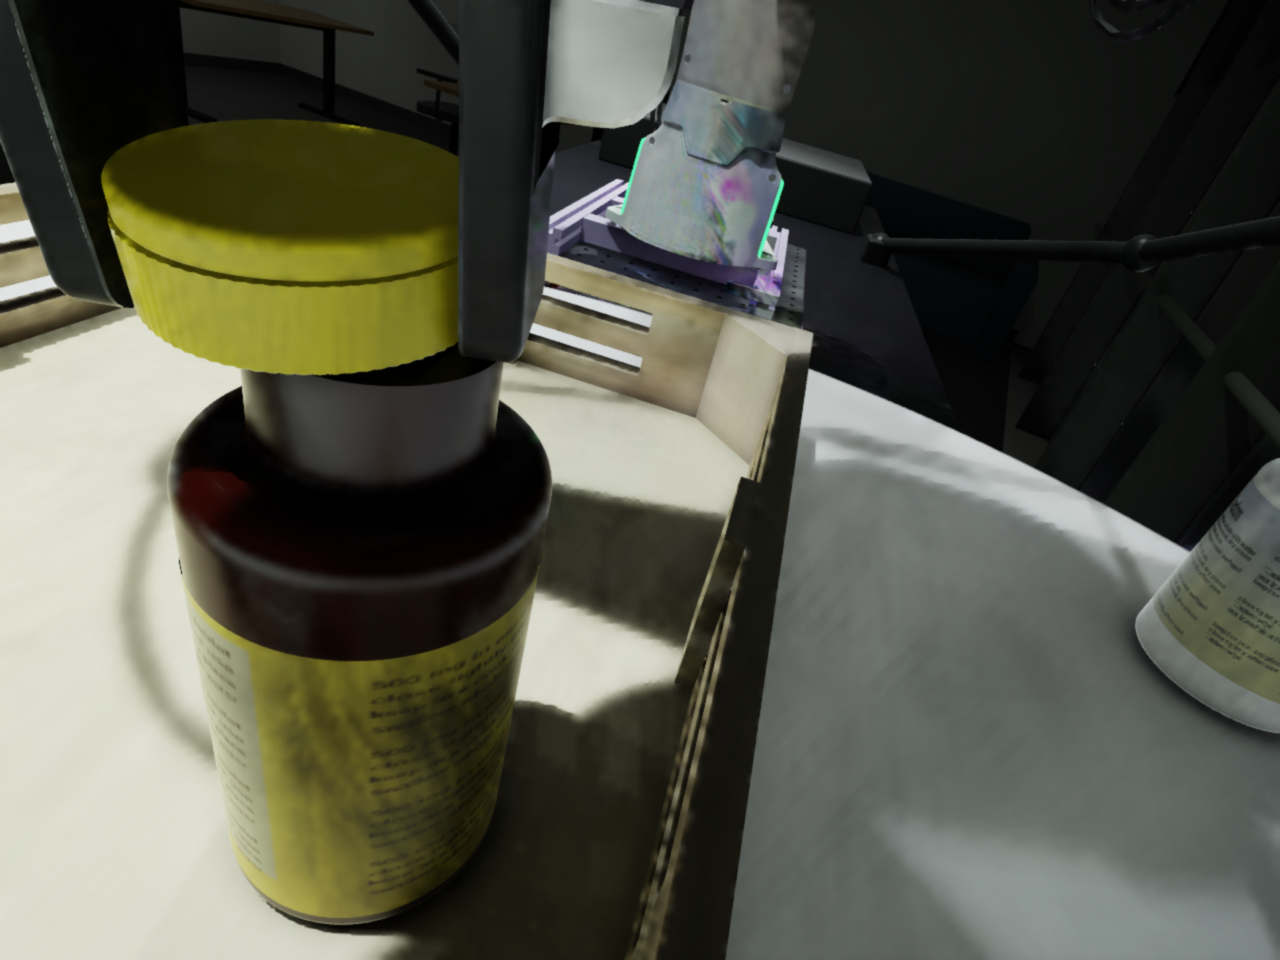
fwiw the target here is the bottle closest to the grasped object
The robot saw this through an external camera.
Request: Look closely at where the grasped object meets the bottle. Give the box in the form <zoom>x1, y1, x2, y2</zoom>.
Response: <zoom>0, 0, 770, 770</zoom>
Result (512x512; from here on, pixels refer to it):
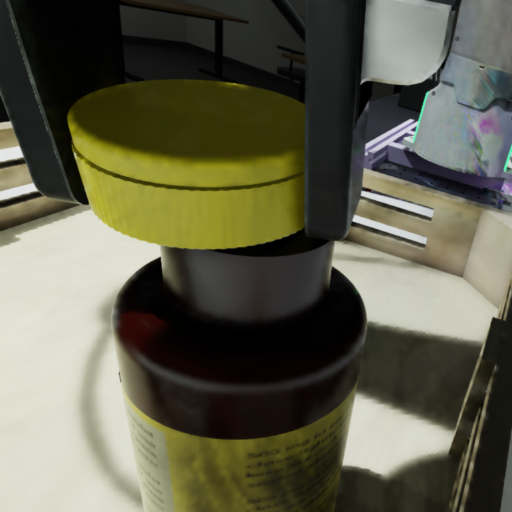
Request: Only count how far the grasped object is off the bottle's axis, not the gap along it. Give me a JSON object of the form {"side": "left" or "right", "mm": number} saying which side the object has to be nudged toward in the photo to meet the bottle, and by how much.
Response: {"side": "right", "mm": 6.1}
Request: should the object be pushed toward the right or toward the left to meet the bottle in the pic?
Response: toward the right
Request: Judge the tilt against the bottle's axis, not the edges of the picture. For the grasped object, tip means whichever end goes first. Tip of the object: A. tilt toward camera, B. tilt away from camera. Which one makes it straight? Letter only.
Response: A
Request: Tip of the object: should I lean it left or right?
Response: Left.
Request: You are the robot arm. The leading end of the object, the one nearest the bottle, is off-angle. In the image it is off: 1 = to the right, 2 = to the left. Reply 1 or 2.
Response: 1
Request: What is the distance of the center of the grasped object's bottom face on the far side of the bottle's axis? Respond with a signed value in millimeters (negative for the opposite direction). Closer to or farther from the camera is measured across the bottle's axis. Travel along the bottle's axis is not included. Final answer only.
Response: 2.3
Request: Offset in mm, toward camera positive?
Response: -2.3 mm
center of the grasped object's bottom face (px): [217, 192]
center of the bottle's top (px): [252, 216]
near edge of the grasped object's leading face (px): [215, 250]
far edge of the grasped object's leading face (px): [218, 150]
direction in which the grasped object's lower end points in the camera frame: [-0.15, 0.76, 0.63]
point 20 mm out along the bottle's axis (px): [253, 106]
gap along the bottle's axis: 3.3 mm
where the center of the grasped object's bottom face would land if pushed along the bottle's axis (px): [217, 209]
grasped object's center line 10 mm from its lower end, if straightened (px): [215, 137]
